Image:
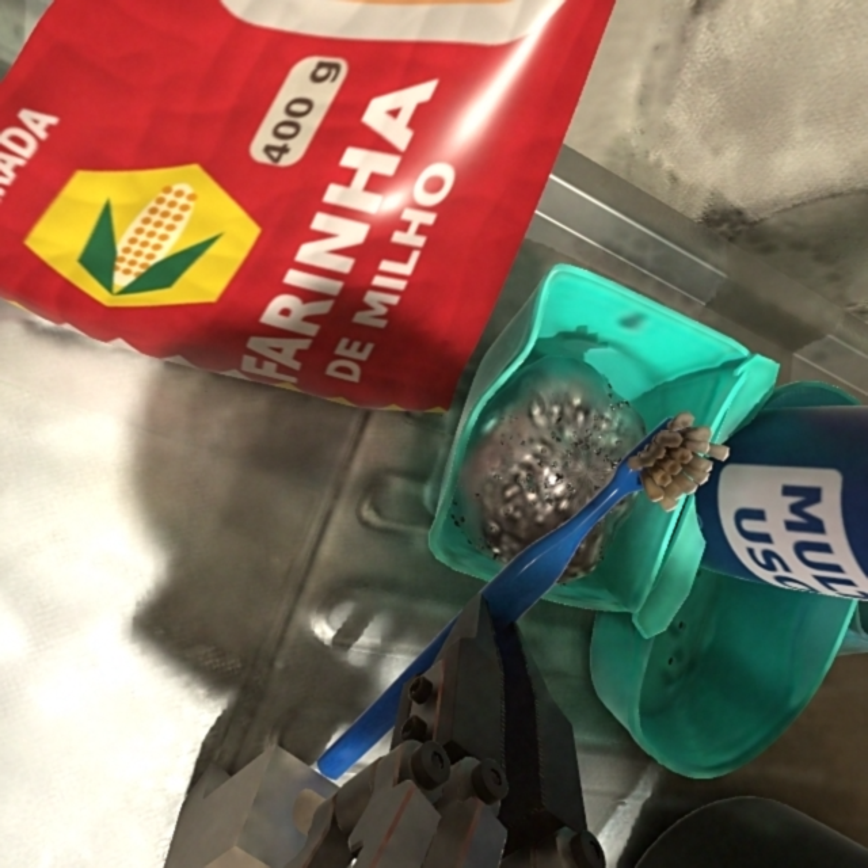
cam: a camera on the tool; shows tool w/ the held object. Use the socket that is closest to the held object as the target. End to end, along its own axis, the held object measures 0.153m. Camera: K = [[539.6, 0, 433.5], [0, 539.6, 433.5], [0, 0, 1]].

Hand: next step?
Swing the held object's back end 7° down in the image and 8° closer to the camera, pivoting on its leading end. Shift the held object 8.8 mm down in the image and 9.2 mm closer to the camera. Then push it straight in.

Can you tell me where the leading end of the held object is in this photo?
(325, 771)

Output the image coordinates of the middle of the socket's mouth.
(315, 816)

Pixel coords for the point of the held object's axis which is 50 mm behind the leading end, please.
(431, 668)

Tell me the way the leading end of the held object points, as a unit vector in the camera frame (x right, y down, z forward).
[-0.67, 0.72, 0.18]

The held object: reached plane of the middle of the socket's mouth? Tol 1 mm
yes

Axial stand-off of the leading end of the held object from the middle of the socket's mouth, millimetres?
0.6 mm

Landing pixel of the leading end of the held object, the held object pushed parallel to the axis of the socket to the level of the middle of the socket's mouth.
(324, 772)

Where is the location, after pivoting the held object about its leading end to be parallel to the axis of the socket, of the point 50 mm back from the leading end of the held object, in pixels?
(431, 695)

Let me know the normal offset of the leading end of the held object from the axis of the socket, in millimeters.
12.7 mm
